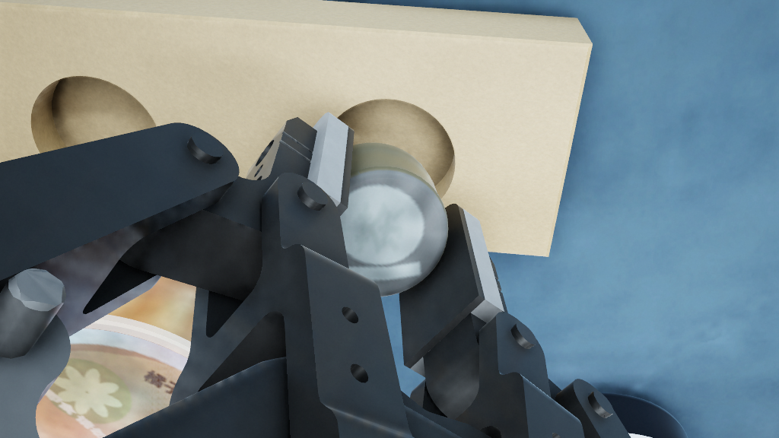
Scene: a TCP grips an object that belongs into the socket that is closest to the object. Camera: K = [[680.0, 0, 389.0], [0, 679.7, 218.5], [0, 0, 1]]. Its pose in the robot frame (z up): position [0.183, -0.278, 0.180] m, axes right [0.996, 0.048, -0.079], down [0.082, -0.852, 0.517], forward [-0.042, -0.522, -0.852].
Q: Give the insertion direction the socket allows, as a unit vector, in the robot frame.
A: [0.00, 0.00, -1.00]
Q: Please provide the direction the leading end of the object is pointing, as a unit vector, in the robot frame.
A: [-0.23, -0.18, -0.96]
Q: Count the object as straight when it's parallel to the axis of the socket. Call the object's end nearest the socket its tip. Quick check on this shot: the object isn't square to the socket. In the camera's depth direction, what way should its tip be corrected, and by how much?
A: Toward the camera, 12.3°
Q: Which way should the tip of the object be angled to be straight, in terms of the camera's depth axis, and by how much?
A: Toward the camera, 12.3°
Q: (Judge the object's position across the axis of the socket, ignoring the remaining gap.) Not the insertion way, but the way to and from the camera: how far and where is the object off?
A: 1.0 mm too far from the camera
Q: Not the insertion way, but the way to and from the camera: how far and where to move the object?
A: 1.0 mm closer to the camera
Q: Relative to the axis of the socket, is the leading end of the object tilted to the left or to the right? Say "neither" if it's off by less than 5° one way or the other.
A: left
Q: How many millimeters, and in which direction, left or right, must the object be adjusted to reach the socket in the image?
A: 2.2 mm, right
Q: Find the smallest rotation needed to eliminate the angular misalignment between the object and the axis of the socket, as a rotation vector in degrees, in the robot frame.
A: [11, -13, 0]
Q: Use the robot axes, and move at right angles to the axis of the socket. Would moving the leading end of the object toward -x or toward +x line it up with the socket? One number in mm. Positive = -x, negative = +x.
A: -2.3
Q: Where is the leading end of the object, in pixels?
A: (369,206)
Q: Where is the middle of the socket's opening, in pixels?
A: (387,162)
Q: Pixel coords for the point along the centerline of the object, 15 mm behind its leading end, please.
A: (379,231)
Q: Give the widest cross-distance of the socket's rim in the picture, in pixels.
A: 135 px
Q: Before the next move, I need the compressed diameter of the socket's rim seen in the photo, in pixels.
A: 120 px
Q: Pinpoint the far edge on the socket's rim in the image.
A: (376,219)
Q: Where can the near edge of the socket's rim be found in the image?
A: (399,100)
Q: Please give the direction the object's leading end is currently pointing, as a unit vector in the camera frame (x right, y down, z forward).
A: [-0.16, -0.36, 0.92]
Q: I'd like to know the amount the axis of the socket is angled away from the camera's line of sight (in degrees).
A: 26.9°
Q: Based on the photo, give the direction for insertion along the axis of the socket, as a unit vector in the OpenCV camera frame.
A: [0.08, -0.52, 0.85]
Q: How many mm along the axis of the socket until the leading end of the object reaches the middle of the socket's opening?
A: 21.7 mm
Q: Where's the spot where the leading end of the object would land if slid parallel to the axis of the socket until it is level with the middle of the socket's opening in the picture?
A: (378,164)
